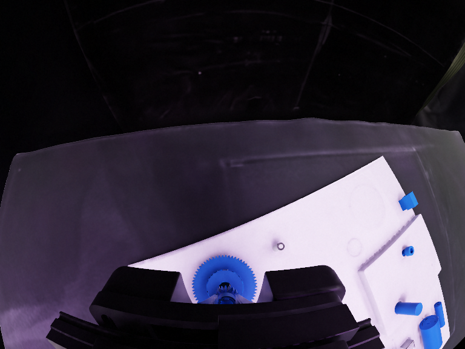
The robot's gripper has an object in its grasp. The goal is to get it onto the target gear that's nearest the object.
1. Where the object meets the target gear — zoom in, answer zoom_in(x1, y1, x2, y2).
zoom_in(170, 240, 270, 340)
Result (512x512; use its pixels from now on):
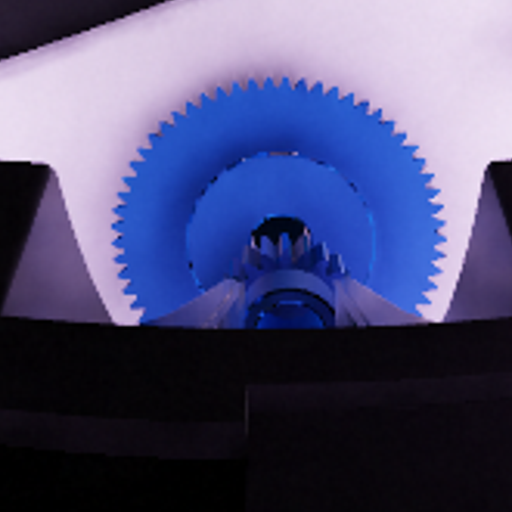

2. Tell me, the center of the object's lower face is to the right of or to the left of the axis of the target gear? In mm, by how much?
right, 0.9 mm

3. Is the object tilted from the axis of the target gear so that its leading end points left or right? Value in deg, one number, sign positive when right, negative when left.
+1

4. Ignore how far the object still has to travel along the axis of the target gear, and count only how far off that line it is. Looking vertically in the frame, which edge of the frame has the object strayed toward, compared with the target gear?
The bottom edge

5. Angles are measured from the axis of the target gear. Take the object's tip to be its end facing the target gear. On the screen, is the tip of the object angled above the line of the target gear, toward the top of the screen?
Yes

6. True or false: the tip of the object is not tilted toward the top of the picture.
False
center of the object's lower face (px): (287,292)
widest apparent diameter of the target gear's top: 191 px
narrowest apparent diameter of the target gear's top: 179 px
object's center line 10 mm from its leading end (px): (288,311)
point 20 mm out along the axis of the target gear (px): (284,255)
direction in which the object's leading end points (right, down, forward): [-0.05, 0.27, 0.96]

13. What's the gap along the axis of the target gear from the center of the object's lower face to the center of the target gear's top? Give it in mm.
Hard to tell when looking along the axis: roughly 0 to 11 mm. A side view would settle it.
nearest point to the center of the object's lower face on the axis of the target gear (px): (282,247)
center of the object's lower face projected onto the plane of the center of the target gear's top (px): (286,286)
